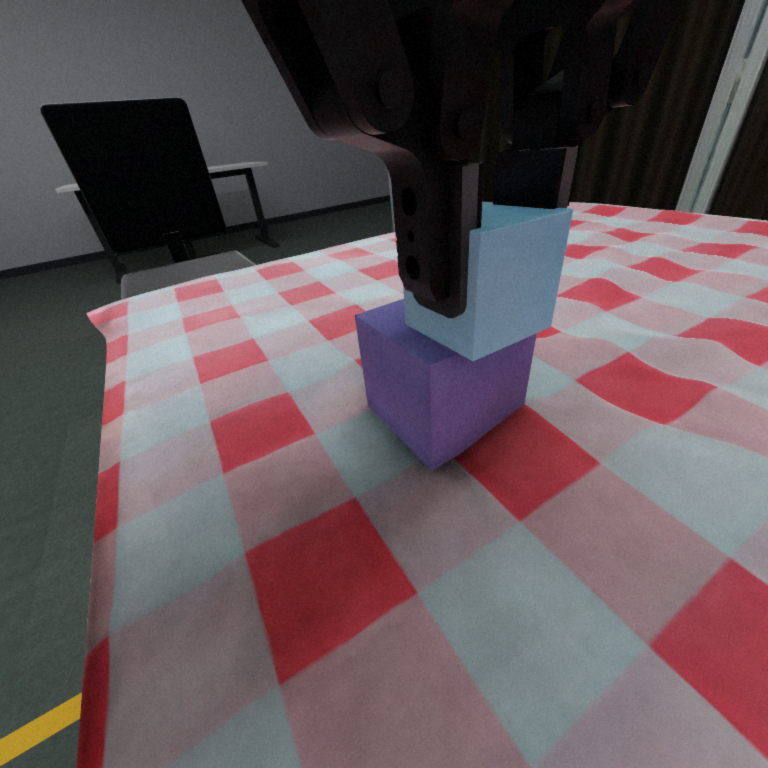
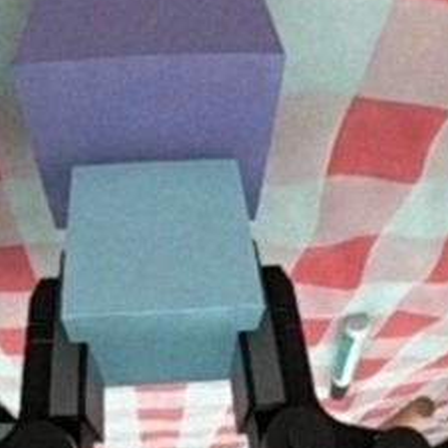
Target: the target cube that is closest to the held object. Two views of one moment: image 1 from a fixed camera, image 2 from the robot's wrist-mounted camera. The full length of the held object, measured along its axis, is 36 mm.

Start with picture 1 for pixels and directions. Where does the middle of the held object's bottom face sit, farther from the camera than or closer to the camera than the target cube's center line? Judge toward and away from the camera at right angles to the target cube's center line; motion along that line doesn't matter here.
Closer
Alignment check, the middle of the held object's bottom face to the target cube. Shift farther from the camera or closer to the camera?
Farther
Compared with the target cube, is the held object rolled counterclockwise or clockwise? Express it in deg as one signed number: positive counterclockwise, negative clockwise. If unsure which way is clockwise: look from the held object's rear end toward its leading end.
0
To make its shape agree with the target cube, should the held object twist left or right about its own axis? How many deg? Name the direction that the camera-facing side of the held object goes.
0 degrees
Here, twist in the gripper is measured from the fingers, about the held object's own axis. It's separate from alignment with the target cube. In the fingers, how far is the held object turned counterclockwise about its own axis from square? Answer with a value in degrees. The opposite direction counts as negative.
-1
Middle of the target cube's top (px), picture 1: (441, 315)
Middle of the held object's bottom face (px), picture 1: (474, 325)
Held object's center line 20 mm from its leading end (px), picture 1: (478, 268)
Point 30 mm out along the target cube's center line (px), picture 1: (441, 233)
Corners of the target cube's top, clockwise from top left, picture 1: (352, 314), (449, 282), (541, 316), (429, 365)
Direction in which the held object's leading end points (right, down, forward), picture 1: [0.09, 0.83, 0.56]
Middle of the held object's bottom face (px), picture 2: (156, 213)
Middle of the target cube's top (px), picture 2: (152, 155)
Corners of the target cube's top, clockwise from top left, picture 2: (7, 66), (289, 55), (256, 222), (55, 232)
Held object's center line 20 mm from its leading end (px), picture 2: (160, 286)
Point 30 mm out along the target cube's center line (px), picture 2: (157, 277)
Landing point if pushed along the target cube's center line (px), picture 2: (156, 207)
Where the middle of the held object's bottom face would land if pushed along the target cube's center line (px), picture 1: (474, 330)
